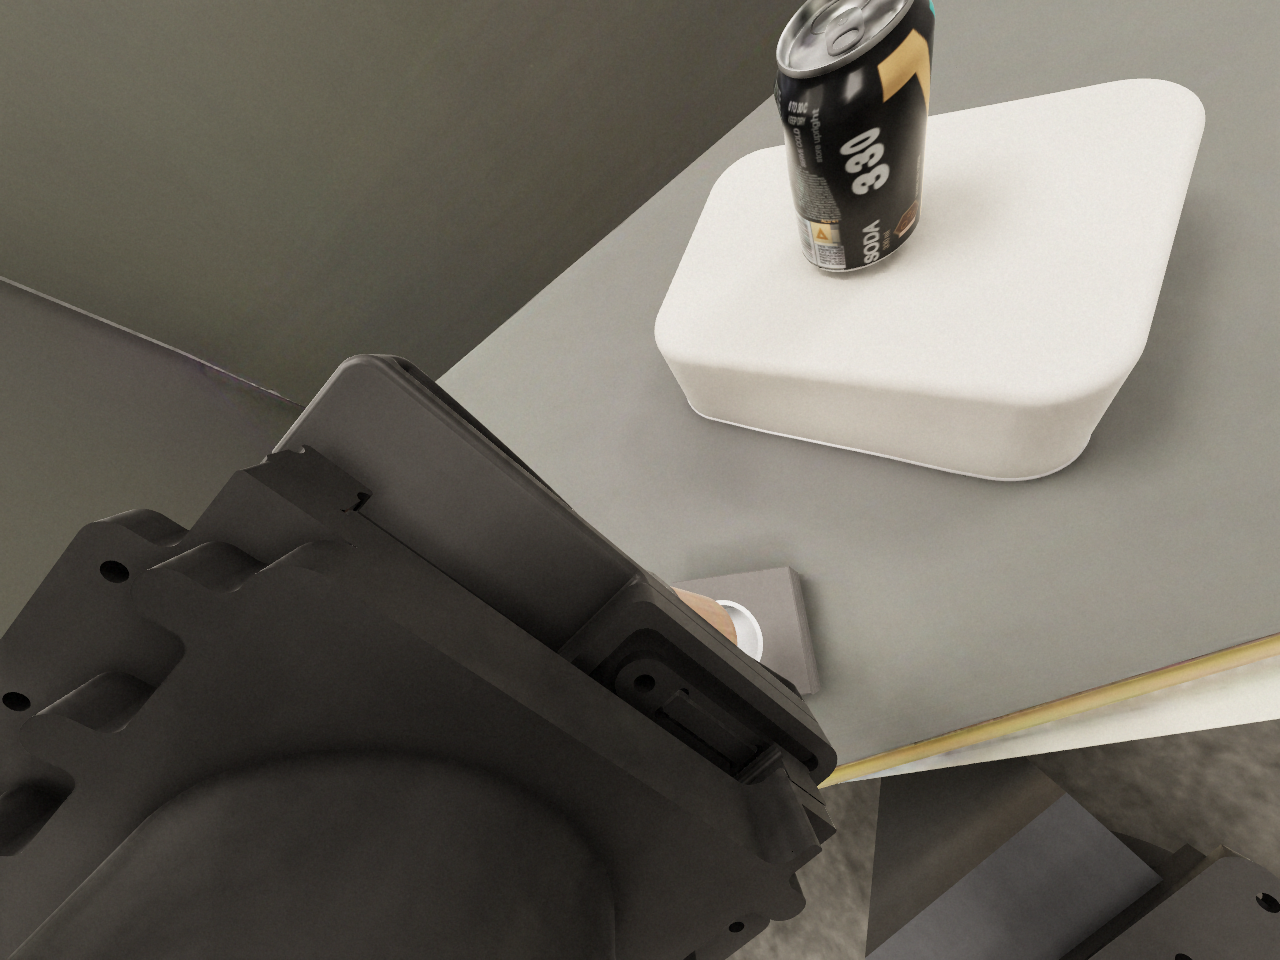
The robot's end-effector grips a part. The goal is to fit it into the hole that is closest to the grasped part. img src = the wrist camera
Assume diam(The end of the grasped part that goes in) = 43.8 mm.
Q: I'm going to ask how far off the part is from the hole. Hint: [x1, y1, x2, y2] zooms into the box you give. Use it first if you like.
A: [610, 510, 830, 730]
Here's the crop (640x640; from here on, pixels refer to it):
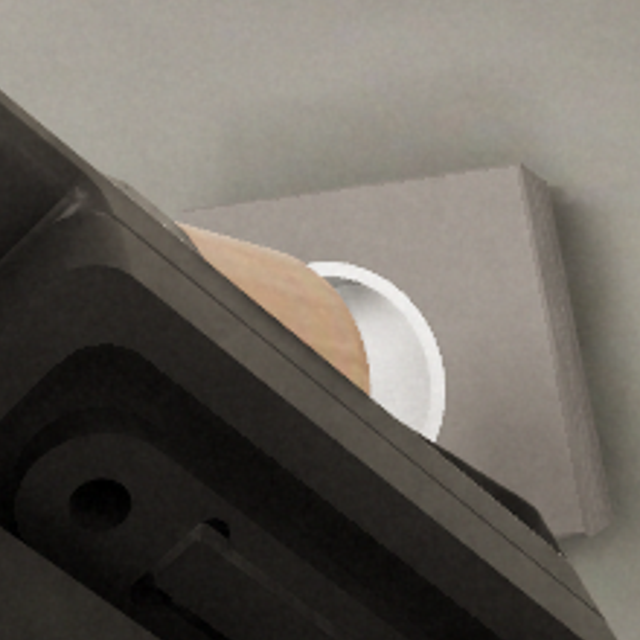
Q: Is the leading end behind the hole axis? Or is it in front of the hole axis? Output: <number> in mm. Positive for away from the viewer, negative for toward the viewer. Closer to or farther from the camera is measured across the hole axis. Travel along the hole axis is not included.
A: -14.4
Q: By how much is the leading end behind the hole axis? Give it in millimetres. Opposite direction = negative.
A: -14.4
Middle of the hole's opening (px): (330, 379)
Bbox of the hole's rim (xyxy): [238, 275, 430, 488]
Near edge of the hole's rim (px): (430, 381)
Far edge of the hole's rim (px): (238, 376)
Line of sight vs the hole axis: 19°
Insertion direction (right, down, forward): [0.49, 0.32, 0.81]
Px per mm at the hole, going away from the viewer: 4.1
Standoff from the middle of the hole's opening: 85.8 mm
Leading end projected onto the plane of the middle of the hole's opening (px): (391, 381)
